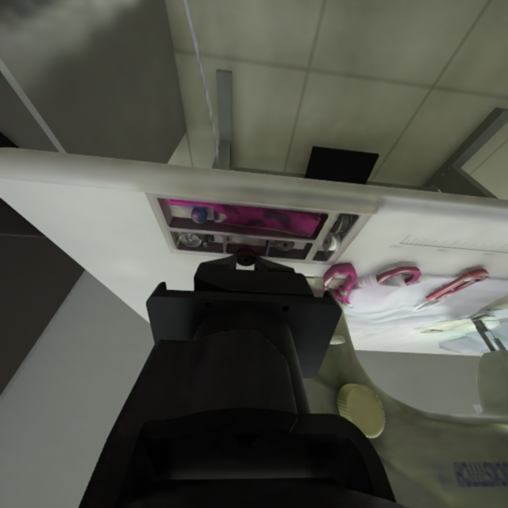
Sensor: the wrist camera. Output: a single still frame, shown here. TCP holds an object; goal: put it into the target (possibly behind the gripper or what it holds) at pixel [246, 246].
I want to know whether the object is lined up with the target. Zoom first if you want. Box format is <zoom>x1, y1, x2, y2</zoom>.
<zoom>210, 200, 310, 300</zoom>
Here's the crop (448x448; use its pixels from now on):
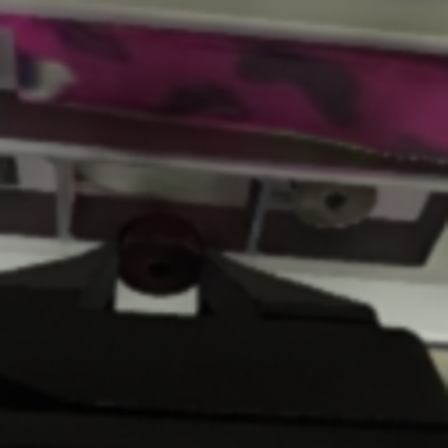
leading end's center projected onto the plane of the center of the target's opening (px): [161, 230]
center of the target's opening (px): [160, 210]
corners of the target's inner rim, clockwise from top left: [63, 159], [265, 176], [246, 254], [66, 240]
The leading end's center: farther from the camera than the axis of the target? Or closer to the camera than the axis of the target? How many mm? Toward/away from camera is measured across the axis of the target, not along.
8 mm farther
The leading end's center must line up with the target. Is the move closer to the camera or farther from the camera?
closer
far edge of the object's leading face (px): [159, 270]
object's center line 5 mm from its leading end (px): [159, 258]
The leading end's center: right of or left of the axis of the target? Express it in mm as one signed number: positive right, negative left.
1
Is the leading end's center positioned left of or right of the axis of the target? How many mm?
1 mm right
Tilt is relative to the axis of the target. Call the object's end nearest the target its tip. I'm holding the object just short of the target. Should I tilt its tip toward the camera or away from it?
Toward the camera.
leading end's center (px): [160, 242]
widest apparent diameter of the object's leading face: 87 px
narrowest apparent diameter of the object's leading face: 59 px
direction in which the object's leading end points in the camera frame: [0.01, -0.73, 0.68]
